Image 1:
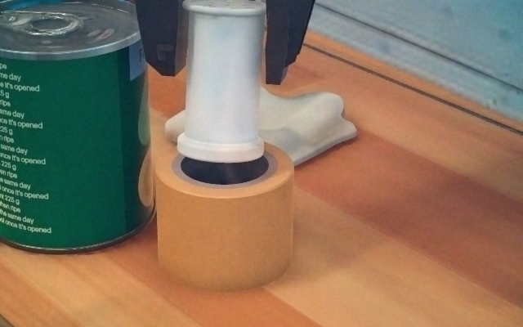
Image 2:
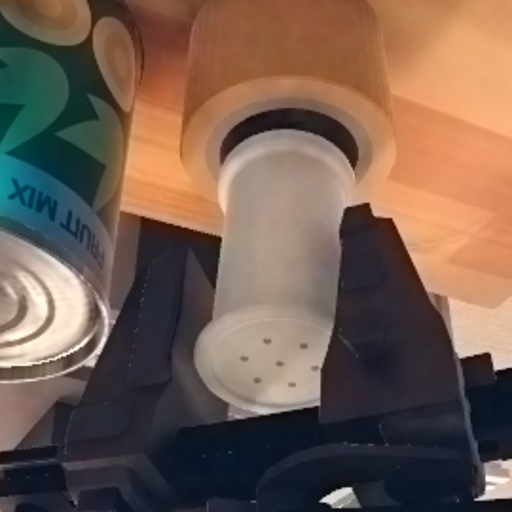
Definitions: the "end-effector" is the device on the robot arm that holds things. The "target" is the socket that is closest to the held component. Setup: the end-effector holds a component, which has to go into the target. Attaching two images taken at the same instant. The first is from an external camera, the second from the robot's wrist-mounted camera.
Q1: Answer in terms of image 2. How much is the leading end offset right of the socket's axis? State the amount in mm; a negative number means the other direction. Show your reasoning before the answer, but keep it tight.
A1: Leading end at [287, 183], socket at [289, 157]
Gap along the axis ≈ 5.5 mm
Pushed straight in, it lands at [286, 164]
Its miss has a component of 2.5 px left
Scale that way ≈ 4.54 px/mm
Offset = 2.5 / 4.54 = 0.6 mm
So: -0.6
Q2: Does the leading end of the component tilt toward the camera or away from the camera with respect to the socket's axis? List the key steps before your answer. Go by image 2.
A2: If it were straight, the component would be seen about 50° from end-on
It's seen about 39° from end-on
Its rear end leans 50 - 39 = 11° toward the camera, so its leading end points away from the camera
So: away
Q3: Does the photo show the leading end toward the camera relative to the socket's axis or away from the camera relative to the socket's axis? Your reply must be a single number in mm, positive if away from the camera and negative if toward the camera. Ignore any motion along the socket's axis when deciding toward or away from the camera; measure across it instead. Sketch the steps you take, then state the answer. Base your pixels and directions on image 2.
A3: Image 2: leading end at [287, 183], socket at [289, 157]
Image 1: leading end at [220, 152], socket at [224, 164]
Let g be the gap along the axis, d the offset away from image 2's camera, and s the offset to the right in image 2
s ≈ -0.6 mm
In image 2 it looks 5.6 mm out along the axis: 0.75 g + 0.66 d = 5.6
In image 1 it looks 4.1 mm out along the axis: 0.9 g - 0.39 d - 0.19 s = 4.1
Solving: g = 5.4 mm, d = 2.3 mm
So: 2.3
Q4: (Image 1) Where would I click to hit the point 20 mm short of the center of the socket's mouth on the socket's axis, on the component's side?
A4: [224, 111]
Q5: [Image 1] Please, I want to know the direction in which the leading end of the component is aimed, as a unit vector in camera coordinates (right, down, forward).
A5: [-0.06, 0.97, 0.25]
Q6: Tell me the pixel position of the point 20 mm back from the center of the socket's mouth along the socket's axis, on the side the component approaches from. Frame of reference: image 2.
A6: [290, 230]
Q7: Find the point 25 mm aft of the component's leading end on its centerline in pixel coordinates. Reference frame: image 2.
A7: [283, 263]
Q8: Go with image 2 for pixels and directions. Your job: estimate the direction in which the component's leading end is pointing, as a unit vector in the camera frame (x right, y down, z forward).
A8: [0.02, -0.62, 0.79]
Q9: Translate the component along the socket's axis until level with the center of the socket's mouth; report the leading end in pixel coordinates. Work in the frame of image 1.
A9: [220, 167]
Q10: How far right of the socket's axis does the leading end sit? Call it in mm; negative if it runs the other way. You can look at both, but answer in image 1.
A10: -1.5
